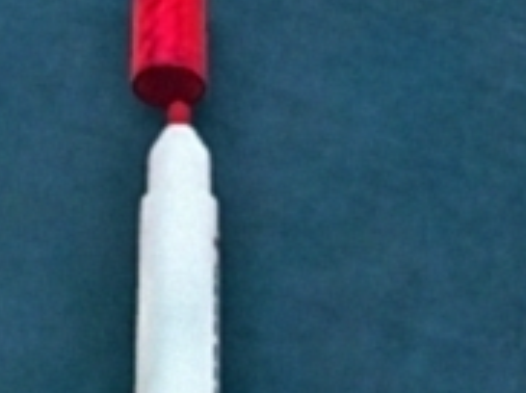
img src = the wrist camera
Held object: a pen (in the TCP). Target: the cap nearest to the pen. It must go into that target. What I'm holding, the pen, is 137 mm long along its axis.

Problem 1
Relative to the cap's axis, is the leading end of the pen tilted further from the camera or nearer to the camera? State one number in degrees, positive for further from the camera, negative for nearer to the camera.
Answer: 1
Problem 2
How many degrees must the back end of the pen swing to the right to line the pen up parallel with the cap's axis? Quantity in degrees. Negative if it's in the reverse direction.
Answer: 0
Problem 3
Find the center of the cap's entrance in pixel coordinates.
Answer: [168, 88]
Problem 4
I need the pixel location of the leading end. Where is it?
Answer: [179, 104]
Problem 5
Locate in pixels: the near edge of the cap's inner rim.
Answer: [168, 67]
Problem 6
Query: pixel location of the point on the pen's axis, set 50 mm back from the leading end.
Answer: [177, 332]
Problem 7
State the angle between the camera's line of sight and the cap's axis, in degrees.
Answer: 52°
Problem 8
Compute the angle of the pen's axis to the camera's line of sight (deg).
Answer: 53°
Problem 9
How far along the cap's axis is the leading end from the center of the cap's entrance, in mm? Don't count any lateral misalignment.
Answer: 5.5 mm
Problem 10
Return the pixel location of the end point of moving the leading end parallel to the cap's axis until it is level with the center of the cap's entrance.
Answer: [179, 83]
